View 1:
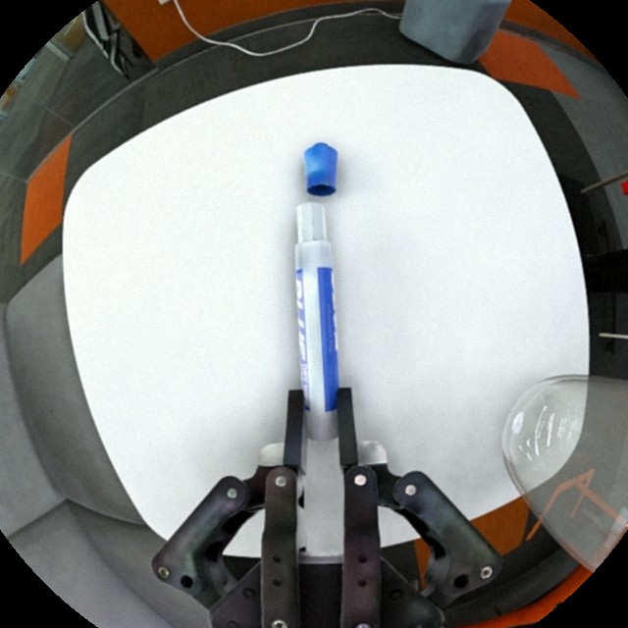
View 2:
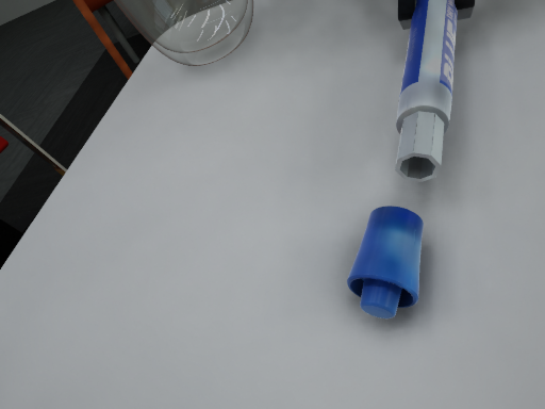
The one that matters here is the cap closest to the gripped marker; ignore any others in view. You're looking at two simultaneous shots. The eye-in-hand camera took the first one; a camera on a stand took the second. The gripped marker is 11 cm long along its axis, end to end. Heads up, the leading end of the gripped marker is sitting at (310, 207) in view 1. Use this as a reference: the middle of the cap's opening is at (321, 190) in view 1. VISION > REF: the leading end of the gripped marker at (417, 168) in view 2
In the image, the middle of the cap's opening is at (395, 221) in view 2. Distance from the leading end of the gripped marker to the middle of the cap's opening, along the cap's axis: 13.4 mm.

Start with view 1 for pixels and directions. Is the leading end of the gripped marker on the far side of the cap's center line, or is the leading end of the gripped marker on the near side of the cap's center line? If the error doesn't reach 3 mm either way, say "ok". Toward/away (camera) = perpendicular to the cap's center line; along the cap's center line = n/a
Near side

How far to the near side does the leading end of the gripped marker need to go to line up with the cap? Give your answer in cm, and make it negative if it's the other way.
-0.92

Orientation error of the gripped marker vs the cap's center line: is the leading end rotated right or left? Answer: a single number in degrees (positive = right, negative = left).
-3
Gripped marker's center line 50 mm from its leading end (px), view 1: (316, 312)
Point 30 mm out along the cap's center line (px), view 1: (321, 244)
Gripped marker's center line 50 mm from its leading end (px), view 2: (428, 68)
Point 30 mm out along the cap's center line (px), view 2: (410, 150)
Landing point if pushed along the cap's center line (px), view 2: (410, 203)
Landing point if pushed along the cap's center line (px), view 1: (310, 182)
